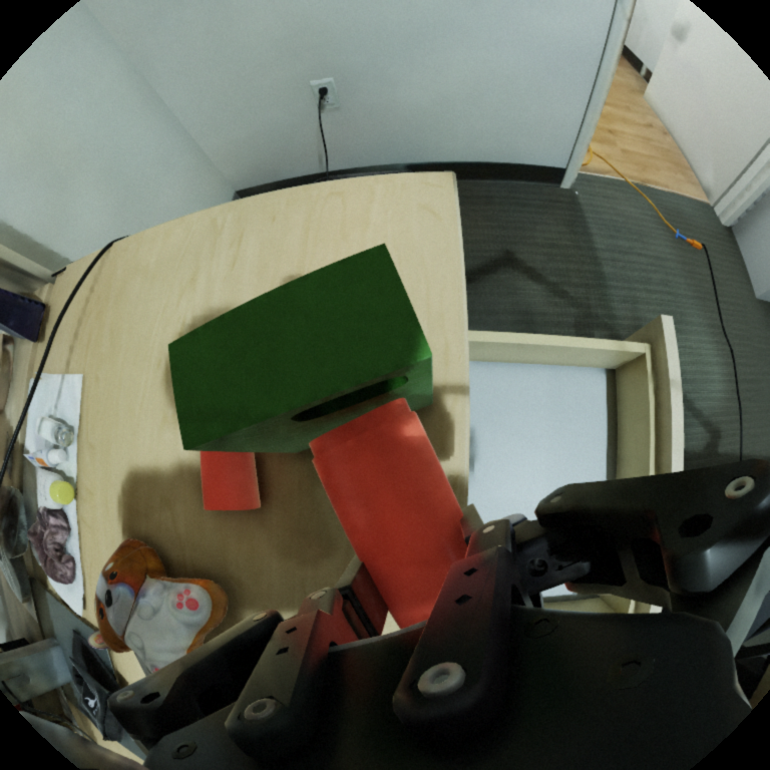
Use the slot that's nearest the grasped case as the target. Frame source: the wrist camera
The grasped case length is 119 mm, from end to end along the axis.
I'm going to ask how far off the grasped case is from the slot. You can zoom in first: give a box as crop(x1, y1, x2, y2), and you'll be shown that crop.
crop(220, 310, 520, 610)
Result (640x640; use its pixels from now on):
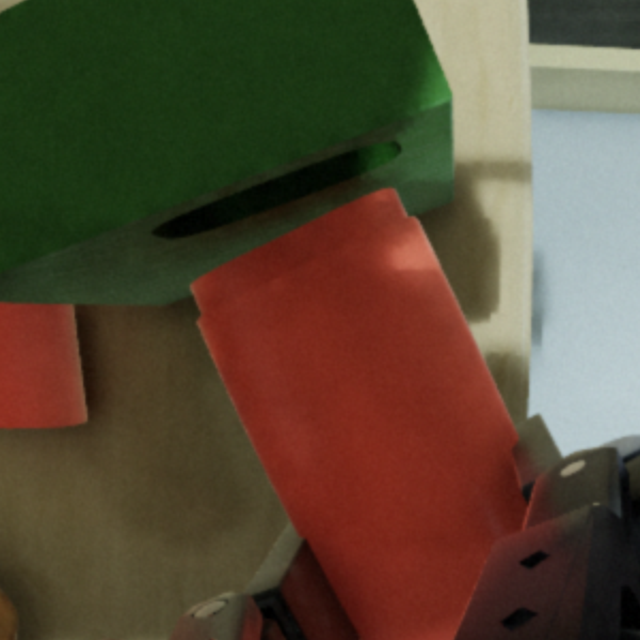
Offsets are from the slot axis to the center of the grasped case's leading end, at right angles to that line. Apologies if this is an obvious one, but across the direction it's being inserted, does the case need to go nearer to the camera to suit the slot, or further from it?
nearer
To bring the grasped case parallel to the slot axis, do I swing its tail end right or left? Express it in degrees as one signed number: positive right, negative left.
-6
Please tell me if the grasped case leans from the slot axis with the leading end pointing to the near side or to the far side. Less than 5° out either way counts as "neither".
neither
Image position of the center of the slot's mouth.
[276, 193]
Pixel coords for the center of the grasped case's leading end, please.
[293, 240]
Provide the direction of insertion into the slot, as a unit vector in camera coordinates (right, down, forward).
[-0.33, -0.92, 0.22]
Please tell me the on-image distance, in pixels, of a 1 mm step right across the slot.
6.1
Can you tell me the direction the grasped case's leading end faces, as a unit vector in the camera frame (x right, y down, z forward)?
[-0.42, -0.87, 0.24]
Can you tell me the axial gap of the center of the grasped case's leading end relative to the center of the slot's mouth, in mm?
6.6 mm
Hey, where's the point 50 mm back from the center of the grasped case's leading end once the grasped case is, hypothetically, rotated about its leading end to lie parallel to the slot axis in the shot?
[386, 506]
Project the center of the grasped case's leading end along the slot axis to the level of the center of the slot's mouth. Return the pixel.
[281, 205]
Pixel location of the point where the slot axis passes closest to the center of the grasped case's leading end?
[288, 231]
